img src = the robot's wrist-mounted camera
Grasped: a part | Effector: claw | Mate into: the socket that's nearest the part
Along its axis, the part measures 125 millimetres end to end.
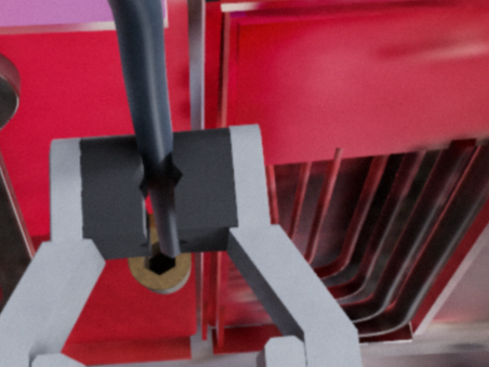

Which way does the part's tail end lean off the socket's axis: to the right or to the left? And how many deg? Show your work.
Leading end at (172, 245)
50 mm back along its center line: (159, 175)
If it were straight, that would be at (166, 221)
The difference has a component of 7.3 px to the left
At about 5.64 px/mm, that's 7.3 / 5.64 = 1.3 mm
Its tail end leans asin(1.3 / 50) = 1° that way, so its leading end points to the right
So: Left, 1°

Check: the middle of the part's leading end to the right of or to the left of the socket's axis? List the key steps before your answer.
Leading end at (172, 245), socket at (159, 258)
Gap along the axis ≈ 27.6 mm
Pushed straight in, it lands at (174, 254)
Its miss has a component of 14.9 px to the right
Scale that way ≈ 3.68 px/mm
Offset = 14.9 / 3.68 = 4.0 mm
So: Right

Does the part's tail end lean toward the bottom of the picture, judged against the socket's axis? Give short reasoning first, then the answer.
Leading end at (172, 245)
50 mm back along its center line: (159, 175)
If it were straight, that would be at (166, 221)
The difference has a component of 46.7 px toward the top of the picture
At about 5.59 px/mm, that's 46.7 / 5.59 = 8.4 mm
Its tail end leans asin(8.4 / 50) = 10° that way, so its leading end points toward the bottom of the picture
So: No

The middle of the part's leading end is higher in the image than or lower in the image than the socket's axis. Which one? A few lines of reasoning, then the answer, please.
Leading end at (172, 245), socket at (159, 258)
Gap along the axis ≈ 27.6 mm
Pushed straight in, it lands at (174, 254)
Its miss has a component of 3.7 px toward the top of the picture
Scale that way ≈ 3.69 px/mm
Offset = 3.7 / 3.69 = 1.0 mm
So: Higher
